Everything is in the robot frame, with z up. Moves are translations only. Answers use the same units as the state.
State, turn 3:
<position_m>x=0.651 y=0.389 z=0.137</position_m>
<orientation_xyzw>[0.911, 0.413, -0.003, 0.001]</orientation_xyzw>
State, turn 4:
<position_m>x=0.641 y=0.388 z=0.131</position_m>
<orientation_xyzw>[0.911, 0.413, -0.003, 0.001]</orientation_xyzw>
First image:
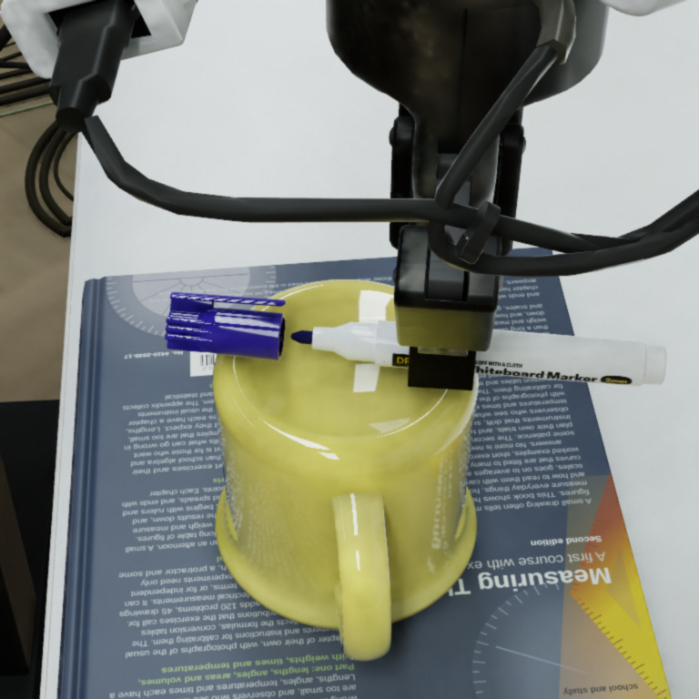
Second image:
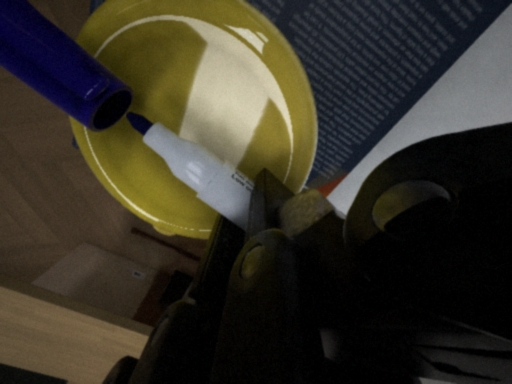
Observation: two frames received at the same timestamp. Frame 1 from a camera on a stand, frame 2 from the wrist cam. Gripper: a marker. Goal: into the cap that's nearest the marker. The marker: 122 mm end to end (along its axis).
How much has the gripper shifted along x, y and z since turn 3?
x=-0.010 y=-0.001 z=-0.006
